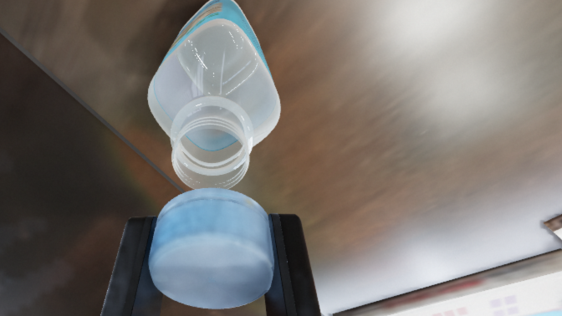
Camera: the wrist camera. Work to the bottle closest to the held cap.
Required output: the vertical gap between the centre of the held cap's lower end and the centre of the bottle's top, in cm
3.03
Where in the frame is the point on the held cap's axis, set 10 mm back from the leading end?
(211, 260)
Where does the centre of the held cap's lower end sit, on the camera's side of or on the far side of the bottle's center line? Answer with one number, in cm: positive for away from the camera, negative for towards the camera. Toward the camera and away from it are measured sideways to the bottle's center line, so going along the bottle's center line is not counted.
0.26
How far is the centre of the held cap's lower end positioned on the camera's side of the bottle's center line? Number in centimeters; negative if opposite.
-0.26
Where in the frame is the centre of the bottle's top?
(210, 162)
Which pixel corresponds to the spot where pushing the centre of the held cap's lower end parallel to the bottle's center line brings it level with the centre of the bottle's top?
(216, 169)
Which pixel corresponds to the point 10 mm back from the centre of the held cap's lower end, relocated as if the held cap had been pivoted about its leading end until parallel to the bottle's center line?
(211, 260)
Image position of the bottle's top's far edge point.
(208, 193)
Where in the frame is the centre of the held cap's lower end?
(213, 231)
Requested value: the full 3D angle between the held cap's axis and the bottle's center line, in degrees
1
